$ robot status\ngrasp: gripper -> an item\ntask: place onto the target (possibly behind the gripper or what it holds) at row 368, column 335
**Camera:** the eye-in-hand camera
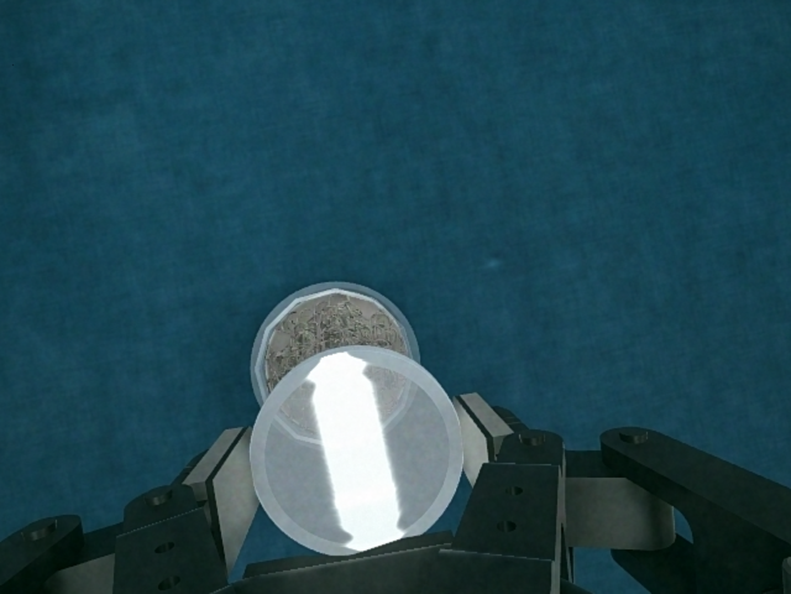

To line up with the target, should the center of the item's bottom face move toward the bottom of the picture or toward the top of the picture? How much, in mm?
up, 20 mm
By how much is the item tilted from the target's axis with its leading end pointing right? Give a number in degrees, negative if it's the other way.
-0.8
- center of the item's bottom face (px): (358, 446)
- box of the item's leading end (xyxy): [254, 345, 458, 543]
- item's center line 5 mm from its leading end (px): (358, 453)
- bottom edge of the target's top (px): (335, 448)
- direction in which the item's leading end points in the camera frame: [-0.09, -0.08, 0.99]
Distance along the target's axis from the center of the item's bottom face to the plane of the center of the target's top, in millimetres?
Hard to tell from nearly end-on: about 9 to 26 mm. A look from the side would help.
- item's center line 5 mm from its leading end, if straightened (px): (358, 451)
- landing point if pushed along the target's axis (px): (358, 428)
